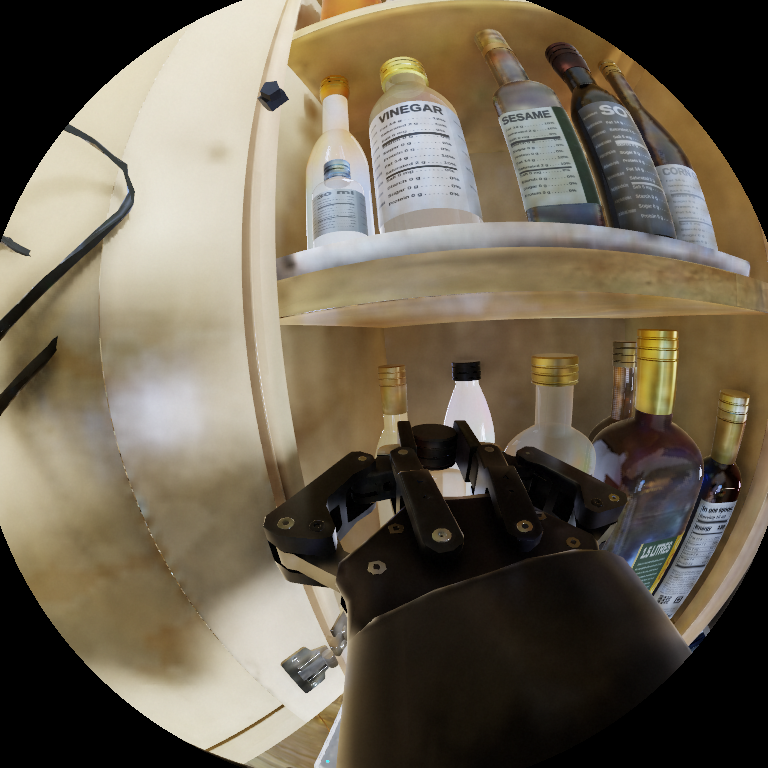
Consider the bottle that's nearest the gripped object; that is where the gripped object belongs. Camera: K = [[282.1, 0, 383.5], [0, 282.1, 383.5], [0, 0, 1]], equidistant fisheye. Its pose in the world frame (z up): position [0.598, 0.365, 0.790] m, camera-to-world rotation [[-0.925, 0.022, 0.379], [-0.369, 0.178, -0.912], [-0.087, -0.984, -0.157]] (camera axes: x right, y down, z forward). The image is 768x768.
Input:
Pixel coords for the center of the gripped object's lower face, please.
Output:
[431, 459]
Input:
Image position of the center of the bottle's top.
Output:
[446, 476]
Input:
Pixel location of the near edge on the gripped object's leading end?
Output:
[431, 470]
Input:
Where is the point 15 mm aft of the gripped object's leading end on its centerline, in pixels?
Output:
[432, 437]
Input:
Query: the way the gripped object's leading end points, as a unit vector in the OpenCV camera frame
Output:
[0.00, 0.98, 0.18]
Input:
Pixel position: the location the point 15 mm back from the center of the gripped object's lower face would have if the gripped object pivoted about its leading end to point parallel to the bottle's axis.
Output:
[430, 437]
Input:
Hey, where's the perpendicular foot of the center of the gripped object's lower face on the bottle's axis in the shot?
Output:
[446, 459]
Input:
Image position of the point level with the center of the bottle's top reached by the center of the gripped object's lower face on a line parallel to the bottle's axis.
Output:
[432, 477]
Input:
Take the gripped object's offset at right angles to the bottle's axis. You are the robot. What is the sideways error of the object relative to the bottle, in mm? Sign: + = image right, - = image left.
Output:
-9 mm
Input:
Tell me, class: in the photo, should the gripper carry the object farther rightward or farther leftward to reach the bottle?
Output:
It should carry it farther rightward.
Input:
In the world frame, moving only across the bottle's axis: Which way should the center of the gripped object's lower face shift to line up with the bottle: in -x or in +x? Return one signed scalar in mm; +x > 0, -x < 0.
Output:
-9
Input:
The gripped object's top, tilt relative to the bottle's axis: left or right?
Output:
right
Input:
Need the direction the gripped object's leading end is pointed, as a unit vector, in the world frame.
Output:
[0.09, 0.02, -1.00]
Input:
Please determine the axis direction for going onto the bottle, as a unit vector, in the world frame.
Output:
[0.00, 0.00, -1.00]
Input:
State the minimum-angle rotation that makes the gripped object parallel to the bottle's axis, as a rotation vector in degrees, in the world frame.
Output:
[-1, 5, 0]
